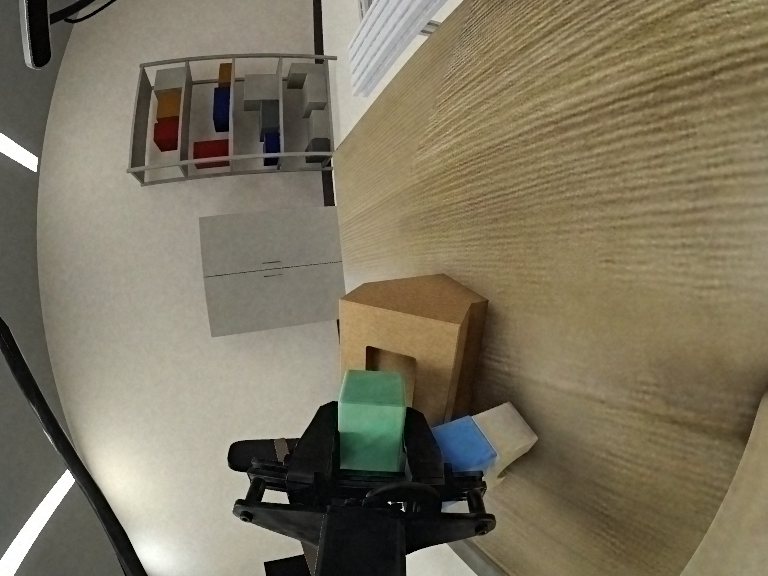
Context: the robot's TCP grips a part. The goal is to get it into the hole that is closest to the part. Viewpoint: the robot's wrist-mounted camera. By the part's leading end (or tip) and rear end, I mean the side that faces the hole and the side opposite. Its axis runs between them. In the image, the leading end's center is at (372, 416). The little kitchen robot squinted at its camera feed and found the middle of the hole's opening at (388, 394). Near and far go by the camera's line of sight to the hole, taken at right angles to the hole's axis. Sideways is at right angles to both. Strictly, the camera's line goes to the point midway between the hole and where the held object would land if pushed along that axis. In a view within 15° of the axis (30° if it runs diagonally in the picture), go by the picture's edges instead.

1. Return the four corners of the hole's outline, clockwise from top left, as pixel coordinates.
(365, 344), (417, 358), (408, 436), (364, 422)
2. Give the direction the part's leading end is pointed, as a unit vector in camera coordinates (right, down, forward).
[0.02, -0.28, 0.96]
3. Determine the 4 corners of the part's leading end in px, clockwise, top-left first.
(345, 367), (404, 371), (395, 455), (345, 452)
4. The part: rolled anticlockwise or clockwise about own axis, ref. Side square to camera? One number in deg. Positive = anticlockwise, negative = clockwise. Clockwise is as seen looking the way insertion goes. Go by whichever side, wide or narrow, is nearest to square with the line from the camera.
+1
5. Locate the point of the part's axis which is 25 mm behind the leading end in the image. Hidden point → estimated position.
(370, 447)
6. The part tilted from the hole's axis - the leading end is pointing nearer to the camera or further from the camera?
Further
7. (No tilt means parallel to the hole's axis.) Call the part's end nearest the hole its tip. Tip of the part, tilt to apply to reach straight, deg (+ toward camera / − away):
14°
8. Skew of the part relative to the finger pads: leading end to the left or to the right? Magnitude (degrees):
Right, 1 deg
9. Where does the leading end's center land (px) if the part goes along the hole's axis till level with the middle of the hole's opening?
(388, 394)
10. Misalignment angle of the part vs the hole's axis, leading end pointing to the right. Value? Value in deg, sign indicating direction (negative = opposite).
-18
